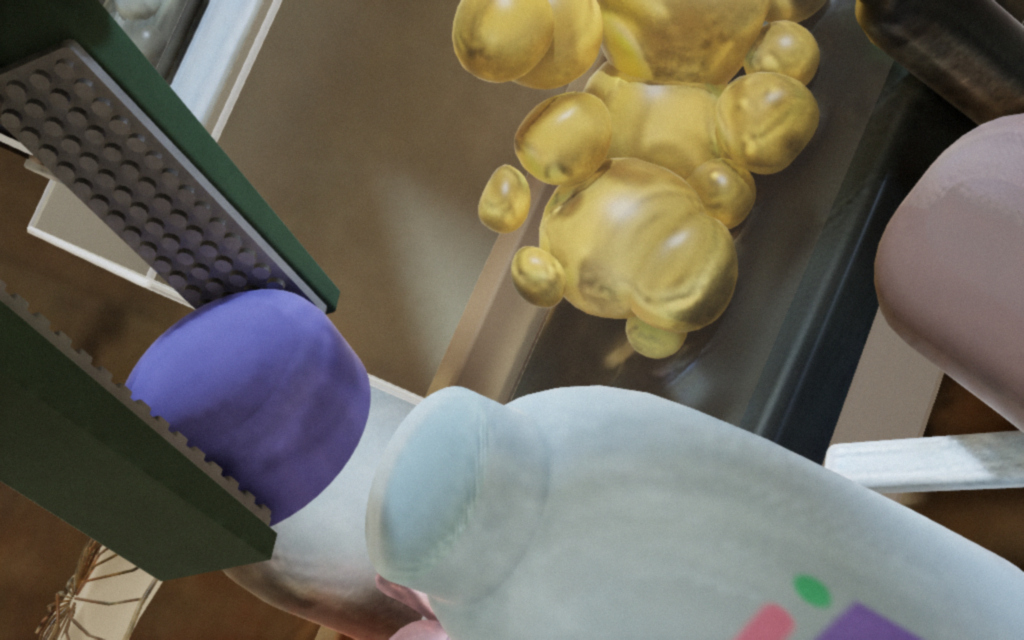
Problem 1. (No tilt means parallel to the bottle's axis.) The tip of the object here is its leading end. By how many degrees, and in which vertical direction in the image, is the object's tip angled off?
20.0° down

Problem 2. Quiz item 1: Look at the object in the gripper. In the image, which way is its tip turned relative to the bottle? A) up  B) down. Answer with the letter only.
B

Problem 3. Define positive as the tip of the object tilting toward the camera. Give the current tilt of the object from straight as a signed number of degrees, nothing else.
-19.1

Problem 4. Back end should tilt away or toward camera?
away

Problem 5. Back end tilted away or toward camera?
toward

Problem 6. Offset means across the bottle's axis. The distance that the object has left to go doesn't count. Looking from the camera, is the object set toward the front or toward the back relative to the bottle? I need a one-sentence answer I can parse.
It is set toward the back.

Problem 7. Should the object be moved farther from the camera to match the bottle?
No

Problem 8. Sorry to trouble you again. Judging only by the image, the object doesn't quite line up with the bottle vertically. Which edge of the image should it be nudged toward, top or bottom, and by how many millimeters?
Top, 2 mm
